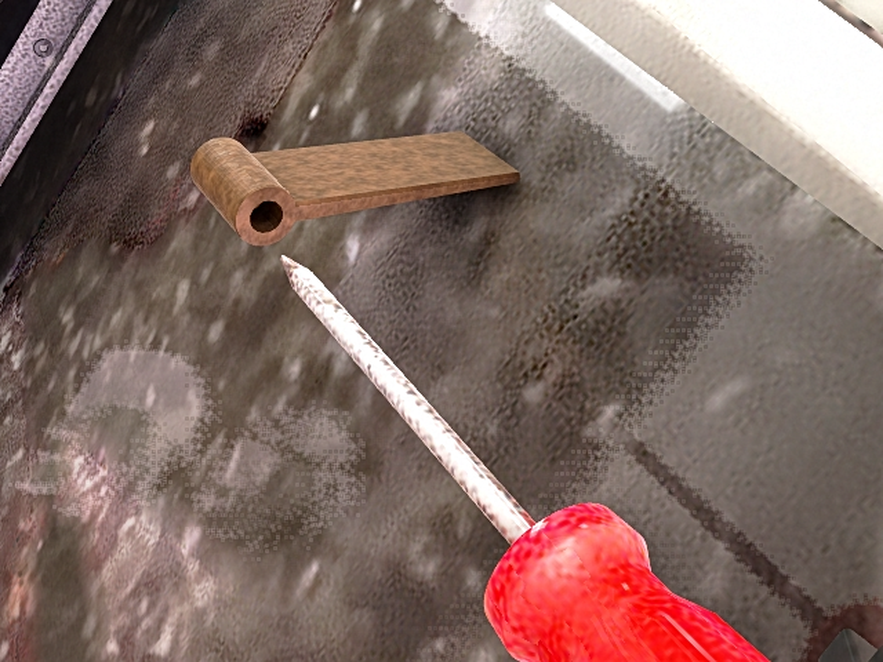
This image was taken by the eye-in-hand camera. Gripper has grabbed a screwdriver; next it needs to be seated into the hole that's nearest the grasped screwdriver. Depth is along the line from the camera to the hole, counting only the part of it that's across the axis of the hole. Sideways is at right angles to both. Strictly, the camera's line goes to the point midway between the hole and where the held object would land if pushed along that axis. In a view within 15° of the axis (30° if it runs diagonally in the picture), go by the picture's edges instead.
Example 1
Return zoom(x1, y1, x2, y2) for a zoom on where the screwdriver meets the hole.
zoom(220, 150, 390, 320)
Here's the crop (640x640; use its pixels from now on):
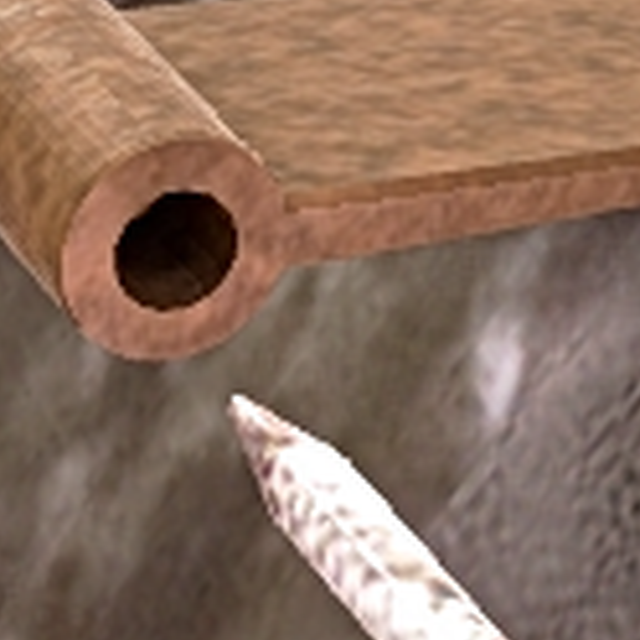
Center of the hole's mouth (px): (176, 251)
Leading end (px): (238, 406)
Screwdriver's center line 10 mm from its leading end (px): (317, 499)
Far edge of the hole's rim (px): (213, 292)
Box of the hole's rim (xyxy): [114, 191, 237, 310]
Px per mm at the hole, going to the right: 18.2
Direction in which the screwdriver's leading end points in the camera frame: [-0.51, -0.52, 0.69]
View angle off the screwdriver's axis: 38°
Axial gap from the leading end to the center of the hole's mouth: 0.0123 m
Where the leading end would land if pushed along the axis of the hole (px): (149, 304)
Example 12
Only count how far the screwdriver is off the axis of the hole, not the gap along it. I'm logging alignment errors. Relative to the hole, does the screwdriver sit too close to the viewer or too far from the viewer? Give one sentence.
It sits too far from the viewer.
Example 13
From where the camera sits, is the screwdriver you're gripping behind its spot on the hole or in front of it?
Behind
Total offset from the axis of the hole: 0.0034 m
